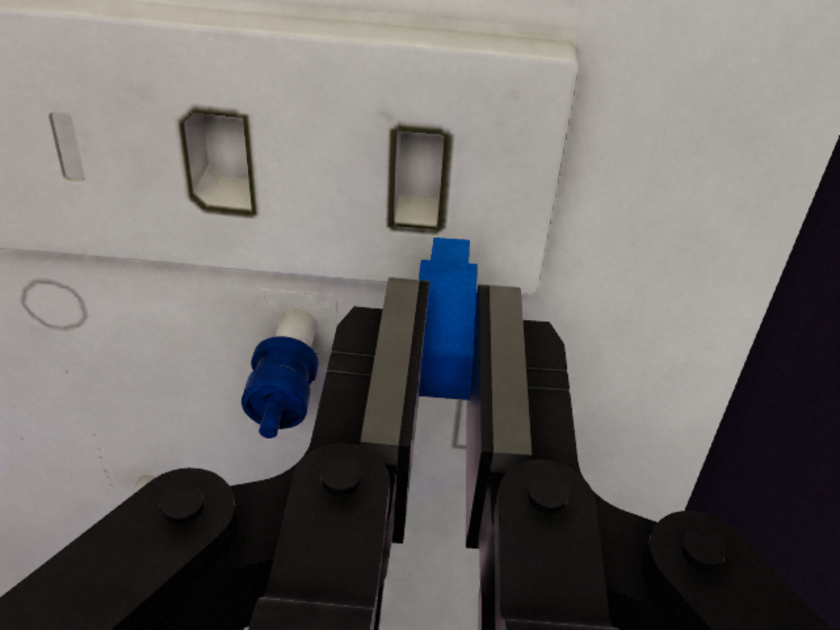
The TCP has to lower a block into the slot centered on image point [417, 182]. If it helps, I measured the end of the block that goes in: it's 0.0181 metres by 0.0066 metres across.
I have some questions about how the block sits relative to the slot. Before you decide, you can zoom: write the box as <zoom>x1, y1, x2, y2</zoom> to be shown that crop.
<zoom>270, 100, 680, 510</zoom>
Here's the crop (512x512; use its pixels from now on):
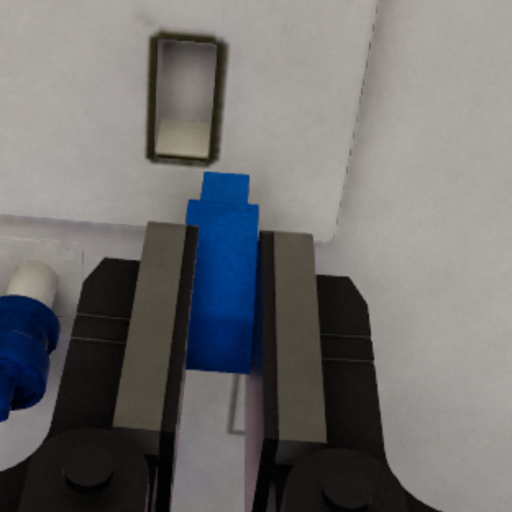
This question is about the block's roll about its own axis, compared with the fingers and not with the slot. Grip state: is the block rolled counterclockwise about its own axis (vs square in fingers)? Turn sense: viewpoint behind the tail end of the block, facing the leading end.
yes
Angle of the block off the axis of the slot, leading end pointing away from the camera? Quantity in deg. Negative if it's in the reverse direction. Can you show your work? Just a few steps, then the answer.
Leading end at (225, 222)
20 mm back along its center line: (218, 315)
If it were straight, that would be at (218, 316)
The difference has a component of 0.6 px closer to the camera
At about 5.58 px/mm, that's 0.6 / 5.58 = 0.1 mm
Its tail end leans asin(0.1 / 20) = 0° that way
So: 0
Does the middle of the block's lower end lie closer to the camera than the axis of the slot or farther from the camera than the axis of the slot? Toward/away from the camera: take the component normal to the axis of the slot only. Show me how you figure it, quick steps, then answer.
Leading end at (225, 222), slot at (184, 103)
Gap along the axis ≈ 12.8 mm
Pushed straight in, it lands at (228, 171)
Its miss has a component of 63.6 px farther from the camera
Scale that way ≈ 5.55 px/mm
Offset = 63.6 / 5.55 = 11.5 mm
So: farther
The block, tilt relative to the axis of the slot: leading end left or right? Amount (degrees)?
0 degrees
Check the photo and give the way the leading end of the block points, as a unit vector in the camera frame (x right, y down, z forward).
[0.07, -0.64, 0.76]
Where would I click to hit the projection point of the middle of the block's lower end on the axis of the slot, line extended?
(177, 152)
